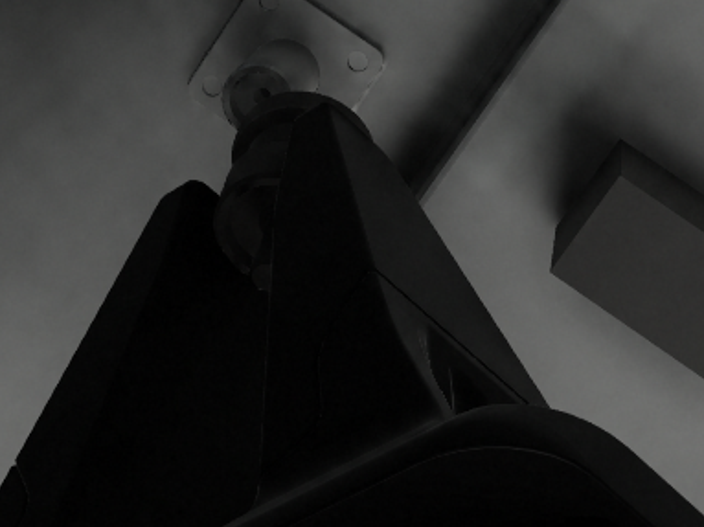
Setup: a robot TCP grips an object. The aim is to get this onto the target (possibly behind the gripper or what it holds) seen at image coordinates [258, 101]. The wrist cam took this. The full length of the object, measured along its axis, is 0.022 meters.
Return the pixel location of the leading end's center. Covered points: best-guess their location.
(306, 149)
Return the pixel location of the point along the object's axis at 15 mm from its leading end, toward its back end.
(281, 233)
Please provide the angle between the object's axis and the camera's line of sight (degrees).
34
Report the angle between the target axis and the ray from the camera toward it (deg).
17
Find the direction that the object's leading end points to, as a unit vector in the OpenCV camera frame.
[0.19, -0.43, 0.88]
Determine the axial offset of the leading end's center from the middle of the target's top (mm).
5.4
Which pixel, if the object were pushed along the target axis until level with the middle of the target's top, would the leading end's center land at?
(315, 137)
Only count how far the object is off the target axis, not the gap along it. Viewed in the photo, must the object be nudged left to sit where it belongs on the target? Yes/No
Yes
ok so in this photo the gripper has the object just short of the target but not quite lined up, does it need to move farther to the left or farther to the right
farther to the left
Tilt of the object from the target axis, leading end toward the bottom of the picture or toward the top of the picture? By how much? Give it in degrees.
19° up
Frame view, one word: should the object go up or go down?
up
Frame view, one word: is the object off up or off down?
down
